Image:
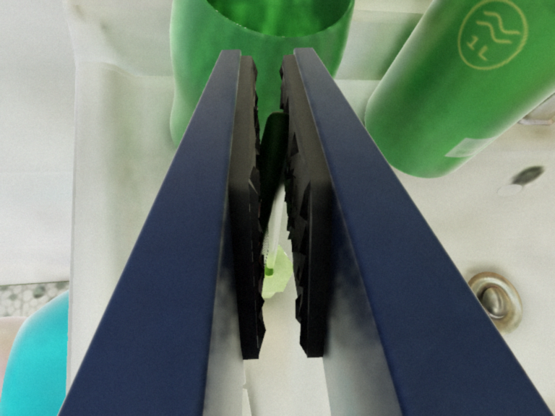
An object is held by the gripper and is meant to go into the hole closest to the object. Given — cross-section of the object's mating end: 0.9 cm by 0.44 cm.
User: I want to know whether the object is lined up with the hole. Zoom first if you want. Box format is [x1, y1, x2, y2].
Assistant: [220, 210, 320, 310]
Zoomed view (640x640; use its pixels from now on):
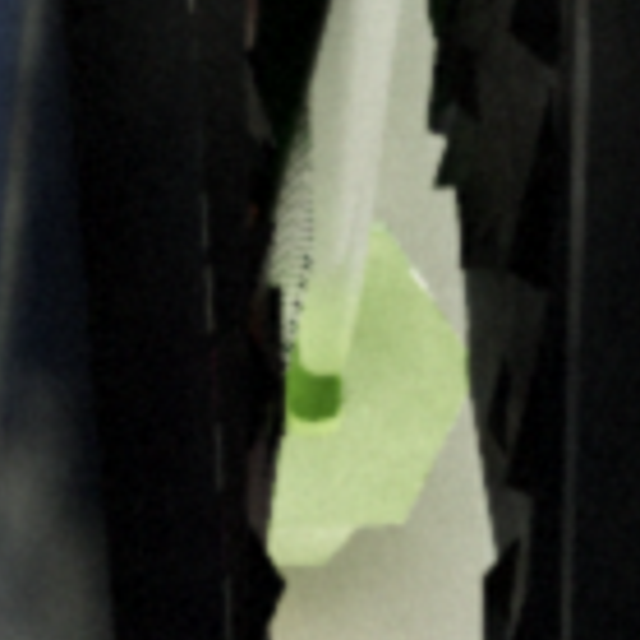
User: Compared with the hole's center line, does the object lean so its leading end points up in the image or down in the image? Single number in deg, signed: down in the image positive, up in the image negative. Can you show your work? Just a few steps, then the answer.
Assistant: Leading end at (329, 328)
50 mm back along its center line: (332, 265)
If it were straight, that would be at (326, 372)
The difference has a component of 106.3 px up in the image
At about 13.2 px/mm, that's 106.3 / 13.2 = 8.1 mm
Its back end leans asin(8.1 / 50) = 9° that way, so its leading end points down in the image
Final answer: 9
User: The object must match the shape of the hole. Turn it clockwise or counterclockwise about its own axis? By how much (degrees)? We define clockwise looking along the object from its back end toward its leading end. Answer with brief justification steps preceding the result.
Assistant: Across its leading end, its midline runs from (306, 322) to (352, 334)
Matched to the hole, that would run from (306, 329) to (353, 327)
So it's rolled about 17° clockwise
Final answer: Counterclockwise, 17°
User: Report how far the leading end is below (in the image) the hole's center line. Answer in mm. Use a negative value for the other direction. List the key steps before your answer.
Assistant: Leading end at (329, 328), hole at (312, 382)
Gap along the axis ≈ 0.9 mm
Pushed straight in, it lands at (329, 327)
Its miss has a component of 54.4 px up in the image
Scale that way ≈ 10.79 px/mm
Offset = 54.4 / 10.79 = 5.0 mm
Final answer: -5.0
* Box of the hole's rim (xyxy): [281, 327, 342, 436]
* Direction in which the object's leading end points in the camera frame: [-0.02, 0.21, 0.98]
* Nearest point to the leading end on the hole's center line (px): (311, 382)
